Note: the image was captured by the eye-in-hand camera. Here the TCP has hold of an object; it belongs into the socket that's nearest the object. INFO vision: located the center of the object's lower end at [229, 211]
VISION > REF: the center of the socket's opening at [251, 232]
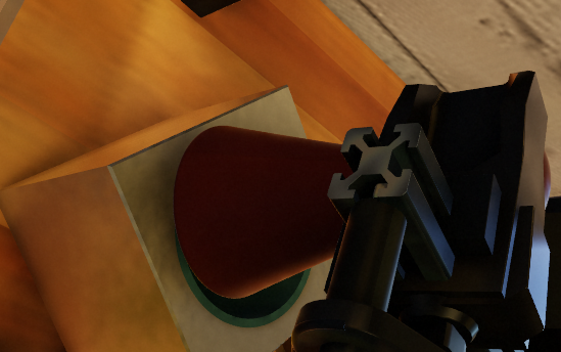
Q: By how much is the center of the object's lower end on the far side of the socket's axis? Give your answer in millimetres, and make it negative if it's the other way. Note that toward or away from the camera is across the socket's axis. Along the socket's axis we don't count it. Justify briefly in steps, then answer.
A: Leading end at [229, 211], socket at [251, 232]
Gap along the axis ≈ 12.2 mm
Pushed straight in, it lands at [195, 216]
Its miss has a component of 53.7 px to the near side
Scale that way ≈ 3.15 px/mm
Offset = 53.7 / 3.15 = 17.0 mm
=> -17.0

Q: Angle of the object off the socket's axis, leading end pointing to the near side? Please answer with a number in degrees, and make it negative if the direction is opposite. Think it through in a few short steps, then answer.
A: Leading end at [229, 211]
50 mm back along its center line: [435, 184]
If it were straight, that would be at [410, 184]
The difference has a component of 29.0 px to the far side
At about 2.92 px/mm, that's 29.0 / 2.92 = 9.9 mm
Its rear end leans asin(9.9 / 50) = 11° that way, so its leading end points to the near side
=> +11
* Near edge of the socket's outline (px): [183, 242]
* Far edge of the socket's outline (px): [308, 223]
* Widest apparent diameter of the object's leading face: 173 px
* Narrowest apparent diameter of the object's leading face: 106 px
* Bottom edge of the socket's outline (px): [261, 317]
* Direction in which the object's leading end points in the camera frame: [-0.89, 0.13, 0.45]
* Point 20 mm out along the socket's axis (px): [309, 225]
